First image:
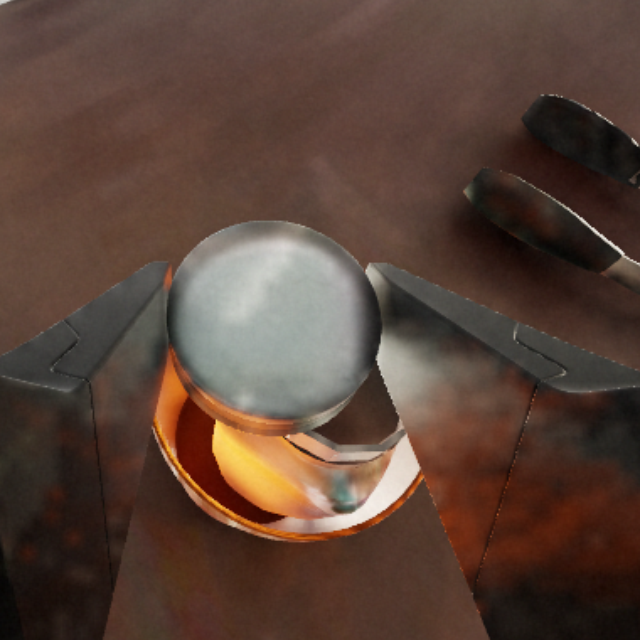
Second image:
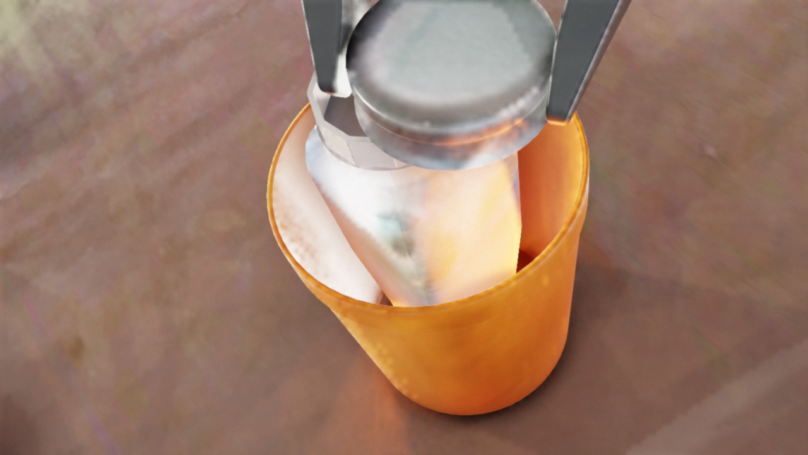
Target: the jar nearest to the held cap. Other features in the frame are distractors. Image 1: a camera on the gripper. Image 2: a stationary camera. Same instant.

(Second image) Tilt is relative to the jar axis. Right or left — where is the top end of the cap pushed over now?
It is pushed over to the right.

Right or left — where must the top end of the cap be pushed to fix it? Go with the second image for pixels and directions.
It must be pushed to the left.

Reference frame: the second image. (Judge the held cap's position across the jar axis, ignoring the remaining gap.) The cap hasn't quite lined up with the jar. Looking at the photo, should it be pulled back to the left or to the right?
It should be pulled back to the left.

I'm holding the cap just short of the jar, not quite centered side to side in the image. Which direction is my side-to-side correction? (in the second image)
Leftward.

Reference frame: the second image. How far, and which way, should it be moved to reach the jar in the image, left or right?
14 mm left

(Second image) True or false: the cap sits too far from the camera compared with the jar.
False
